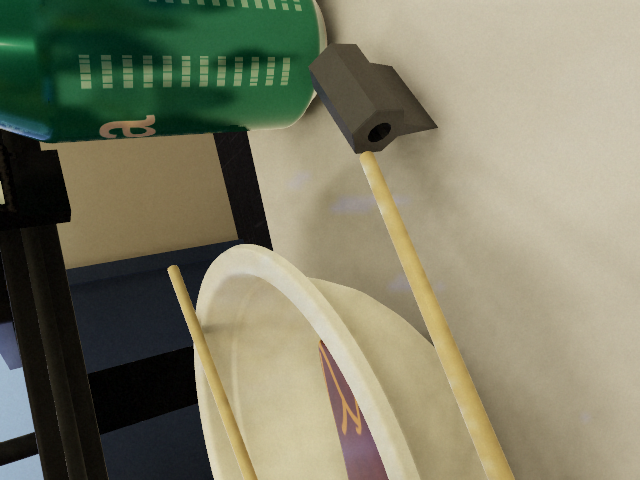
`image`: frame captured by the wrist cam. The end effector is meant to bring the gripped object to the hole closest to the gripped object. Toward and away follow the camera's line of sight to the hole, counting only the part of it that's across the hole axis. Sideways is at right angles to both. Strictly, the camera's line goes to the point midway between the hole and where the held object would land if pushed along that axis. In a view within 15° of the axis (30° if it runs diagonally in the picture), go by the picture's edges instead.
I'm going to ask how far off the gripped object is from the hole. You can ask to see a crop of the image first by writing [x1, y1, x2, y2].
[290, 110, 420, 240]
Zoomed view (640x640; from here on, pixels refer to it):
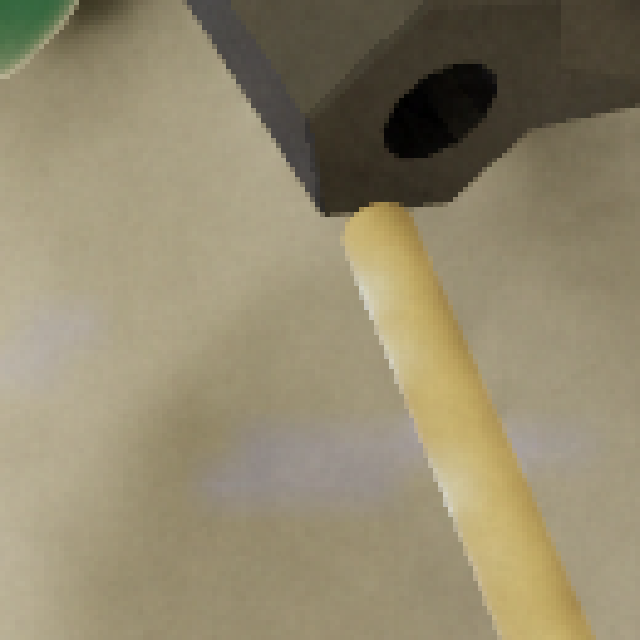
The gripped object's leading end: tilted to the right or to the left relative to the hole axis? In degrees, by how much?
right, 6.5°
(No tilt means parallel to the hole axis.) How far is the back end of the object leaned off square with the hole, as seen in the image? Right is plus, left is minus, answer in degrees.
-6.5°
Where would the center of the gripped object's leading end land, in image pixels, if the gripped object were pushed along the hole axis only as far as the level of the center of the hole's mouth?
(351, 189)
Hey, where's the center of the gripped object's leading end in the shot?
(375, 227)
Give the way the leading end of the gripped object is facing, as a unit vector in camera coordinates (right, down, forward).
[-0.21, -0.73, 0.65]
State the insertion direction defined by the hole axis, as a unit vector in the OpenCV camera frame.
[-0.42, -0.78, 0.46]
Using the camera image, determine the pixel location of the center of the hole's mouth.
(440, 111)
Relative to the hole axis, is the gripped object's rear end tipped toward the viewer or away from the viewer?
toward
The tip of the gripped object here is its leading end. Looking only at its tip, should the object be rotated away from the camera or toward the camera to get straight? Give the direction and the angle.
Toward the camera, 15.5°
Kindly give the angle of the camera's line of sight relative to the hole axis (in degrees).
56.5°
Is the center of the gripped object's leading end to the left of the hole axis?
yes
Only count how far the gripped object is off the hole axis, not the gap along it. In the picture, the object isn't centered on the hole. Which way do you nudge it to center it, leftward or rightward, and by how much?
Rightward, 7.0 mm
